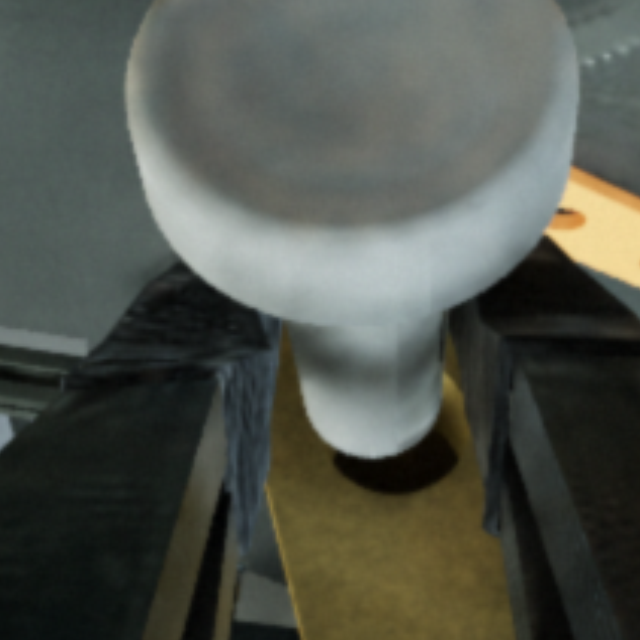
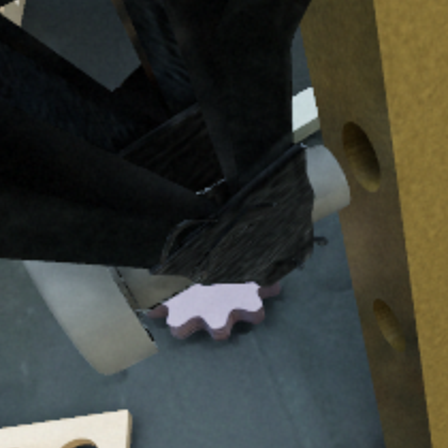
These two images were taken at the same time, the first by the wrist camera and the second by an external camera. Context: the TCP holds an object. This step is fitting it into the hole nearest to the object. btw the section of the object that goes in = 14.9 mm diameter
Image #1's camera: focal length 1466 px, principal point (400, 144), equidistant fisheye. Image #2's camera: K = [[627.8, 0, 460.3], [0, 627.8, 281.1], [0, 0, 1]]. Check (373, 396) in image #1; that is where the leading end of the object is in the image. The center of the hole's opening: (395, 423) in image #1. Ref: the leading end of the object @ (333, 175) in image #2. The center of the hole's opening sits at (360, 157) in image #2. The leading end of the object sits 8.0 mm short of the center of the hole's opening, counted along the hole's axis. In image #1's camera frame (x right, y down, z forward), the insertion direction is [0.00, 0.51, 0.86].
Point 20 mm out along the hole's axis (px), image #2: (276, 188)

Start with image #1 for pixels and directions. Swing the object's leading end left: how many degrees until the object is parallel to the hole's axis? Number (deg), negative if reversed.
0.3
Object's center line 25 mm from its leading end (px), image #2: (221, 225)
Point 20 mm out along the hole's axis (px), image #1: (393, 352)
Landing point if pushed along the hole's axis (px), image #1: (374, 422)
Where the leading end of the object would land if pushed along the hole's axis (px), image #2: (366, 163)

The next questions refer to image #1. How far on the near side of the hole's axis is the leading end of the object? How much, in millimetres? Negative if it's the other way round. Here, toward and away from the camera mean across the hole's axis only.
-0.2

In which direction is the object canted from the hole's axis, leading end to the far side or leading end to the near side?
Near side
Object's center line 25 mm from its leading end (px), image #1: (364, 274)

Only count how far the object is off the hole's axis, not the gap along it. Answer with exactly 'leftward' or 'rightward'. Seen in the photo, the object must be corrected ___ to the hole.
rightward

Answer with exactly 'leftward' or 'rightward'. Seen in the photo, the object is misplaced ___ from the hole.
leftward

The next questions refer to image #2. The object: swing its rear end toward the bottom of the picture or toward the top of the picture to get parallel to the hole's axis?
Up

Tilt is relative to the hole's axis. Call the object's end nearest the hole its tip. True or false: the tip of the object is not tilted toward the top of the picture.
False
